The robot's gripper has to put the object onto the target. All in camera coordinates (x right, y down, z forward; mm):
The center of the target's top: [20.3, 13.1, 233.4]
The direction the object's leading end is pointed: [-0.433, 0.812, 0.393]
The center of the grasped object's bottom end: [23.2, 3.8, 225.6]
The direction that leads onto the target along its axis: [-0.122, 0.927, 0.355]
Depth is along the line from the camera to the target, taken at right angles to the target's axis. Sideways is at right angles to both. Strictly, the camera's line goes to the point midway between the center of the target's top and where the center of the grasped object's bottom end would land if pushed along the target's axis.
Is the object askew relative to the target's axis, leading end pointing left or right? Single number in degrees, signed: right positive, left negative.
-19
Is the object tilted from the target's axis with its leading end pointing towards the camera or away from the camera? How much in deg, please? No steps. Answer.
away, 2 degrees
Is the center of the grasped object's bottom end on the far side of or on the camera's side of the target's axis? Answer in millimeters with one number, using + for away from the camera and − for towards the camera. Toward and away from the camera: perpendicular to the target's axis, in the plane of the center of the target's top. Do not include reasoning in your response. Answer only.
-3.7
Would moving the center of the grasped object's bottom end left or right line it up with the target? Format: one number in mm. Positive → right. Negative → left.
-2.0
